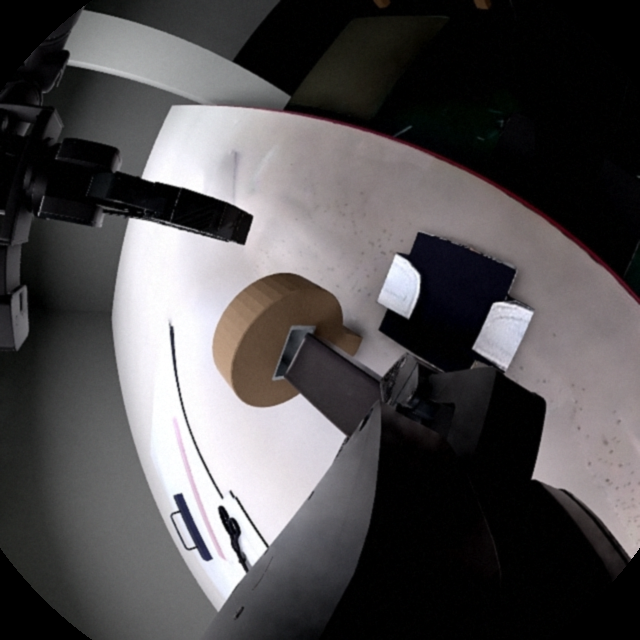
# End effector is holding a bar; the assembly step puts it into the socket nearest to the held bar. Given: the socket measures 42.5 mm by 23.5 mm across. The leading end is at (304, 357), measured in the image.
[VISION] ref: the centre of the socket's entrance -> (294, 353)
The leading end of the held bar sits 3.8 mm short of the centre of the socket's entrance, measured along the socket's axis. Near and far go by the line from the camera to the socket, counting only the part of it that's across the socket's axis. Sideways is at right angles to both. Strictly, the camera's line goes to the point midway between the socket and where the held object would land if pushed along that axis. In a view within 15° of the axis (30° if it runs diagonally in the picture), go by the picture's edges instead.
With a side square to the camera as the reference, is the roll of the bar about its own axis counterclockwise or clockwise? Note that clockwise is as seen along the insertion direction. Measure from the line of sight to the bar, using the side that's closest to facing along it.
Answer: Counterclockwise
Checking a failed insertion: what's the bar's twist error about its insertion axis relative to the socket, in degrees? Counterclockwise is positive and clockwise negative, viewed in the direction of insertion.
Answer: -13°
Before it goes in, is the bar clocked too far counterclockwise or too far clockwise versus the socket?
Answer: clockwise
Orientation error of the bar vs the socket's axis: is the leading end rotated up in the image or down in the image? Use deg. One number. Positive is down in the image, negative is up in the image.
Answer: 0
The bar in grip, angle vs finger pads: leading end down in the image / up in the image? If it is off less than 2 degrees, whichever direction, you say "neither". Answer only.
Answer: neither
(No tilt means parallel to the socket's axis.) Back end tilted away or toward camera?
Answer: toward
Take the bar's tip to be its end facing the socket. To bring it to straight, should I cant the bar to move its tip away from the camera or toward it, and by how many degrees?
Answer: Tip toward the camera, 7°
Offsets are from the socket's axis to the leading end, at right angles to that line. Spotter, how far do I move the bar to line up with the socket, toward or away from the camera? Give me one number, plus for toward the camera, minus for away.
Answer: +8.3 mm
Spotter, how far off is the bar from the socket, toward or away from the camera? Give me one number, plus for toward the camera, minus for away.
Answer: -8.3 mm
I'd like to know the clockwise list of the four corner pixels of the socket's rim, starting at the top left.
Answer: (291, 329), (313, 329), (296, 373), (274, 377)
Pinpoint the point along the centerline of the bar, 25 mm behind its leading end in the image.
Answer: (323, 373)
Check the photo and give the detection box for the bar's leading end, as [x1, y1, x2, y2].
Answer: [282, 331, 324, 380]
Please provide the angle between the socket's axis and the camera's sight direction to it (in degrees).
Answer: 54
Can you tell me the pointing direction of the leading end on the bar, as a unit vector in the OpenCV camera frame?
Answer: [-0.62, -0.39, 0.68]
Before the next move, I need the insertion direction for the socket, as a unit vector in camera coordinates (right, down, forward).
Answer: [-0.67, -0.45, 0.59]
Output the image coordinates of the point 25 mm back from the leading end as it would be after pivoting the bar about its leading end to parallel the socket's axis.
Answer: (325, 374)
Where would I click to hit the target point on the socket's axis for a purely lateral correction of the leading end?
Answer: (297, 356)
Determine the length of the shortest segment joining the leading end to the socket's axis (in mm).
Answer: 8.8
